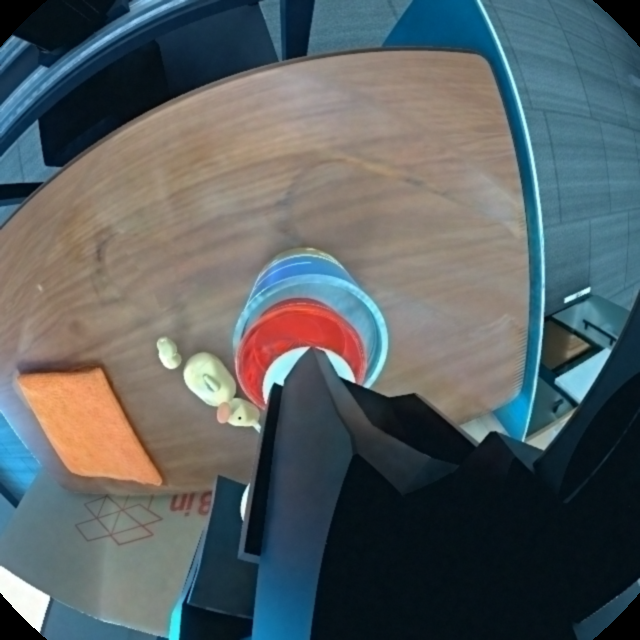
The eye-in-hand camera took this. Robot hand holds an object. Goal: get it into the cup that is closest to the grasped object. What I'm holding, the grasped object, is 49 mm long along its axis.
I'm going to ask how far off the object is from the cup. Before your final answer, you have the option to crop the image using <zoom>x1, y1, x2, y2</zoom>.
<zoom>190, 250, 410, 470</zoom>
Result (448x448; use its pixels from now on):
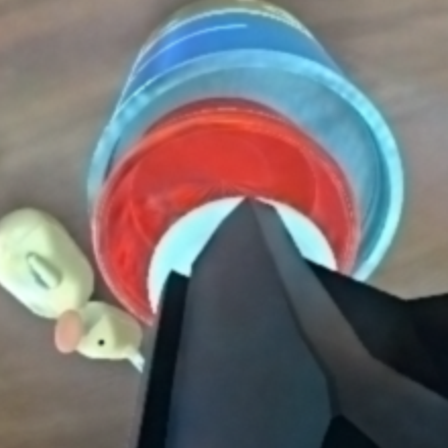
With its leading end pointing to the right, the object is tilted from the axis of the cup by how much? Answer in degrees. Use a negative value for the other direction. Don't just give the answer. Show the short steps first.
Leading end at (242, 282)
10 mm back along its center line: (246, 316)
If it were straight, that would be at (247, 323)
The difference has a component of 0.8 px to the left
At about 7.07 px/mm, that's 0.8 / 7.07 = 0.1 mm
Its back end leans asin(0.1 / 10) = 1° that way, so its leading end points to the right
Answer: 1
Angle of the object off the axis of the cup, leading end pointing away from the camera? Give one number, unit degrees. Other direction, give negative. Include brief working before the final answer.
If it were straight, the object would be seen about 36° from end-on
It's seen about 30° from end-on
Its back end leans 36 - 30 = 6° nearer to the camera, so its leading end points further from the camera
Answer: 6
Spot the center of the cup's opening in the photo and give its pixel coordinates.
(227, 245)
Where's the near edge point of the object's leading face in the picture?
(235, 195)
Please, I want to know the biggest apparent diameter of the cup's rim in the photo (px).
244 px
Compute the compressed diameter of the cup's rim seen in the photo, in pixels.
206 px
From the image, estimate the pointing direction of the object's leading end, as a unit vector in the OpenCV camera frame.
[-0.08, -0.27, 0.96]
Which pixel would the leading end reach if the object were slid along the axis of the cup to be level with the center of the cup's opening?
(238, 242)
